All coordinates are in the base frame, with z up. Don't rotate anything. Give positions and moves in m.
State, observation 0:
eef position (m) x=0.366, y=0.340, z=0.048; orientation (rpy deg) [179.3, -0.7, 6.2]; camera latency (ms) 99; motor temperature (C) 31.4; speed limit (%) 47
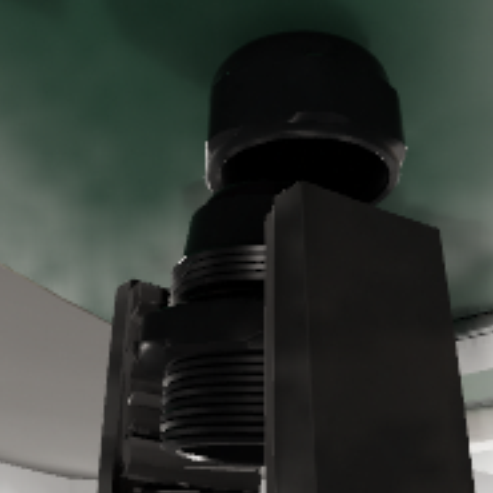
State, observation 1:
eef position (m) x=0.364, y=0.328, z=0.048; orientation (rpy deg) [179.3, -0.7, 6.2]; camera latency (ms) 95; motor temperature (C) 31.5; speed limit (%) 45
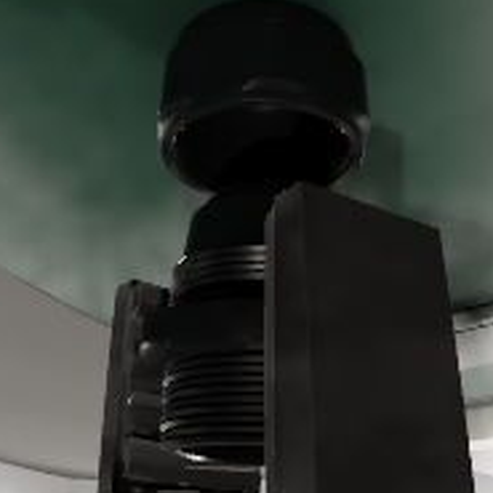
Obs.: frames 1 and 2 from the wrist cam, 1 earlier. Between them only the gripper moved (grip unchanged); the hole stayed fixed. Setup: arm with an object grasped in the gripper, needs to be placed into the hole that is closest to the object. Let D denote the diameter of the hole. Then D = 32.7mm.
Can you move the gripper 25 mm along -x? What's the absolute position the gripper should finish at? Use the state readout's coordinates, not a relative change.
x=0.339, y=0.328, z=0.048
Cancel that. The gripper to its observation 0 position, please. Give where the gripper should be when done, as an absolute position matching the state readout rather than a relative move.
x=0.366, y=0.340, z=0.048
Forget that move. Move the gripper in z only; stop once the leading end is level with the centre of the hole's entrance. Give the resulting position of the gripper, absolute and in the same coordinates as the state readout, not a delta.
x=0.364, y=0.328, z=0.040
